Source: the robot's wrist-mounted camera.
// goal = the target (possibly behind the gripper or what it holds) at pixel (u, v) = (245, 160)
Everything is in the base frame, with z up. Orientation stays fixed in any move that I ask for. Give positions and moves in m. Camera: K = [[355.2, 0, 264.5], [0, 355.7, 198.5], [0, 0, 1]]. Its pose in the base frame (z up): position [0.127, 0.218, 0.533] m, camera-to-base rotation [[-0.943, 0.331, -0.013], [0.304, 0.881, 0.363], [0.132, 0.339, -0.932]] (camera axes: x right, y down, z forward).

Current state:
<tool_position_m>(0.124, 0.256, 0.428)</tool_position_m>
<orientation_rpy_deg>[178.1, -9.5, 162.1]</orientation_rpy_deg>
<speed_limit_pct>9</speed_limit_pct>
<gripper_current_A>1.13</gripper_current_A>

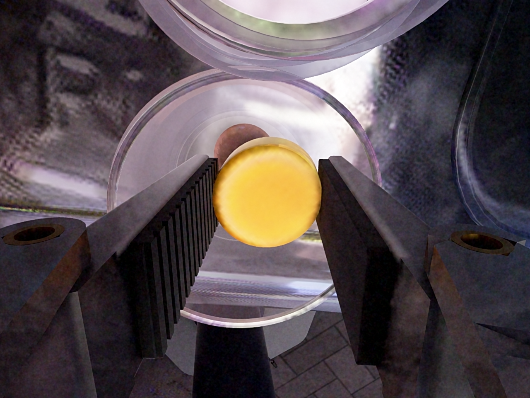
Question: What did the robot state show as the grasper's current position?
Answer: (0.124, 0.256, 0.428)

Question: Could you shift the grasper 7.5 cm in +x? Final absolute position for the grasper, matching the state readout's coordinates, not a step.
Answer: (0.199, 0.256, 0.428)
